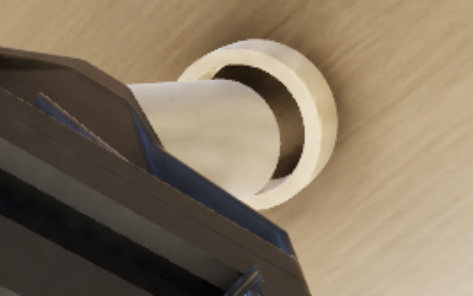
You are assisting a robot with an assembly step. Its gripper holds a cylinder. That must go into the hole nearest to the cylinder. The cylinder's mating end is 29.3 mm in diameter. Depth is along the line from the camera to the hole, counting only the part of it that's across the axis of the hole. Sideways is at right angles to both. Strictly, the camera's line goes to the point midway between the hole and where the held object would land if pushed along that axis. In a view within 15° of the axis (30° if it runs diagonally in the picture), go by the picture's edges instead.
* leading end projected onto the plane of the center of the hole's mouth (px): (239, 130)
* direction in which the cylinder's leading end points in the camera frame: [0.48, -0.02, 0.88]
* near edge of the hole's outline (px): (294, 97)
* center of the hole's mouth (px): (240, 130)
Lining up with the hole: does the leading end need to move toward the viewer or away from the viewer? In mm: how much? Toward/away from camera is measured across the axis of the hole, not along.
toward, 0.1 mm
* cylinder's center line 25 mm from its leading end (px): (176, 149)
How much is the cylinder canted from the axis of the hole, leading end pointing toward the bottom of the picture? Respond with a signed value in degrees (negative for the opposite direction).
8.2
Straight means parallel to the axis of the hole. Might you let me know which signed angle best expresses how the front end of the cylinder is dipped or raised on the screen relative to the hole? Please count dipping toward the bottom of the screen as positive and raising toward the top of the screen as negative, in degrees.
+8.2°
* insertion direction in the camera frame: [0.45, -0.17, 0.88]
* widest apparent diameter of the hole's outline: 134 px
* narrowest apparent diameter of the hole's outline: 120 px
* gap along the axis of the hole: 11.9 mm
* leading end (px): (222, 141)
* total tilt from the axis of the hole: 8.8 deg
